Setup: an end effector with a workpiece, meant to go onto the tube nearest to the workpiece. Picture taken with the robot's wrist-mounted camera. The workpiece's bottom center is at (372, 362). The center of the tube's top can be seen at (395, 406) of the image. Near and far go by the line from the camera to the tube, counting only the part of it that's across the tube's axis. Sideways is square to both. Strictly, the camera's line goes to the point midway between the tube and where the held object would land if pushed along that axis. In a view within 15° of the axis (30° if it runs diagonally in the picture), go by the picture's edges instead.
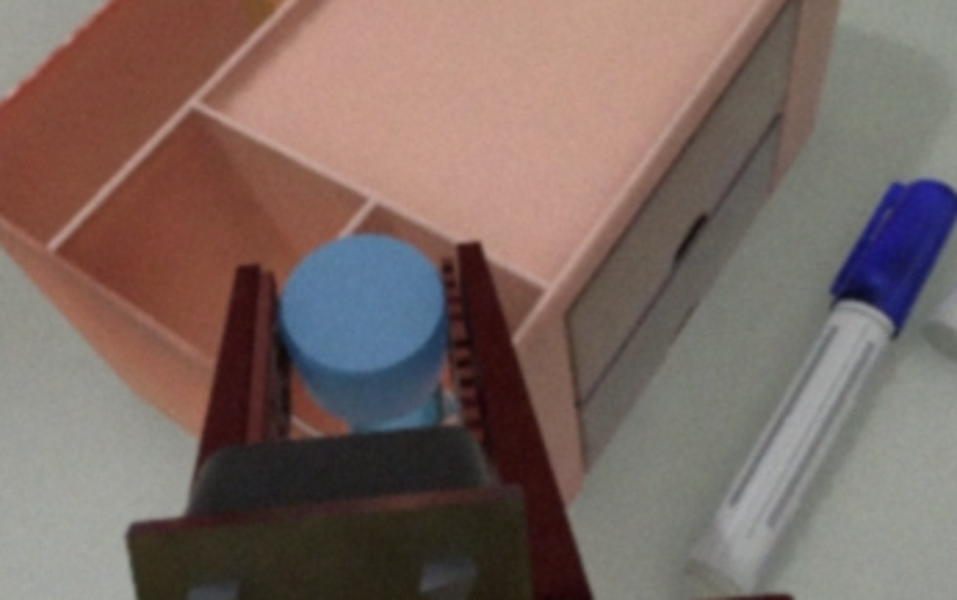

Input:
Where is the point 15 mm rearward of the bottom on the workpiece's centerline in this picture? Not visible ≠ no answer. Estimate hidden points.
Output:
(365, 318)
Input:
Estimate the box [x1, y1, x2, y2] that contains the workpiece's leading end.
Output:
[301, 302, 444, 428]
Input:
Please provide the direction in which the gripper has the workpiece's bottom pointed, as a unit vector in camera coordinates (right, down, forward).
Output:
[0.06, 0.57, 0.82]
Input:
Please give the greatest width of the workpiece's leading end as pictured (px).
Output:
143
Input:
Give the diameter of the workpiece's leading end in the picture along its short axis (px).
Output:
125
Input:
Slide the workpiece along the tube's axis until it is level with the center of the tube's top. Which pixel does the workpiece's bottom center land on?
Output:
(397, 419)
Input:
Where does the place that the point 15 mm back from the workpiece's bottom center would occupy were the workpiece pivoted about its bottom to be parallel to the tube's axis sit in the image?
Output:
(354, 321)
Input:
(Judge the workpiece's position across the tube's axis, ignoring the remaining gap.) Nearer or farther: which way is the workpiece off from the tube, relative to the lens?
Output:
Nearer
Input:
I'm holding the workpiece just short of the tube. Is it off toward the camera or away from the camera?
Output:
It's off toward the camera.
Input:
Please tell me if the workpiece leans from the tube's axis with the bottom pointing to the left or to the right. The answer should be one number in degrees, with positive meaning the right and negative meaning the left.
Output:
-7
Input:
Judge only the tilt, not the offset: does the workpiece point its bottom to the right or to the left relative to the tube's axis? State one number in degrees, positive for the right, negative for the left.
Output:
-7
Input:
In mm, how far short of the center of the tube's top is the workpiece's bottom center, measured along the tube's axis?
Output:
25 mm
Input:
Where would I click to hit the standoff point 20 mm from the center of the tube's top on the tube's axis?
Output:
(375, 360)
